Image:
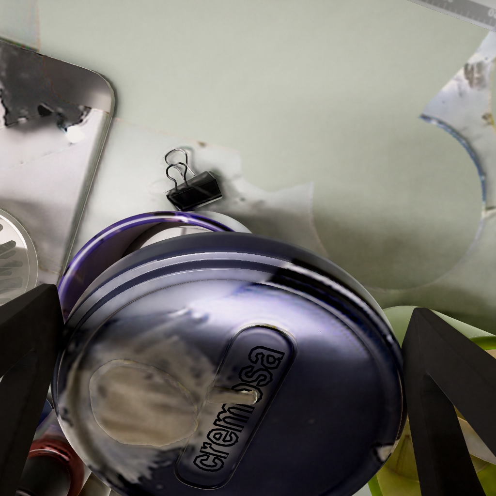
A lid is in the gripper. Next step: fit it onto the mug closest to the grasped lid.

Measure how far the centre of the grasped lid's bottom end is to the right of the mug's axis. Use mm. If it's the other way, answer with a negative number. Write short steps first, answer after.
Leading end at [231, 386], mug at [169, 330]
Gap along the axis ≈ 52.5 mm
Pushed straight on, it lands at [235, 334]
Its miss has a component of 64.2 px right
Scale that way ≈ 2.77 px/mm
Offset = 64.2 / 2.77 = 23.2 mm
Final answer: 23.2
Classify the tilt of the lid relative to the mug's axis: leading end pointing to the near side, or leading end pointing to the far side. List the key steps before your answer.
If it were straight, the lid would be seen about 20° from end-on
It's seen about 42° from end-on
Its rear end leans 42 - 20 = 22° to the far side, so its leading end points to the near side
Final answer: Near side
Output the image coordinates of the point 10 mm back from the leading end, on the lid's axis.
[229, 414]
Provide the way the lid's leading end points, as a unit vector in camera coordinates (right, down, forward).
[0.01, -0.45, 0.89]
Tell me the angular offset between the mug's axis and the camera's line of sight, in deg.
17
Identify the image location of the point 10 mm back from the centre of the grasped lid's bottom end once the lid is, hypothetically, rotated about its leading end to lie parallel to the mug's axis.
[229, 400]
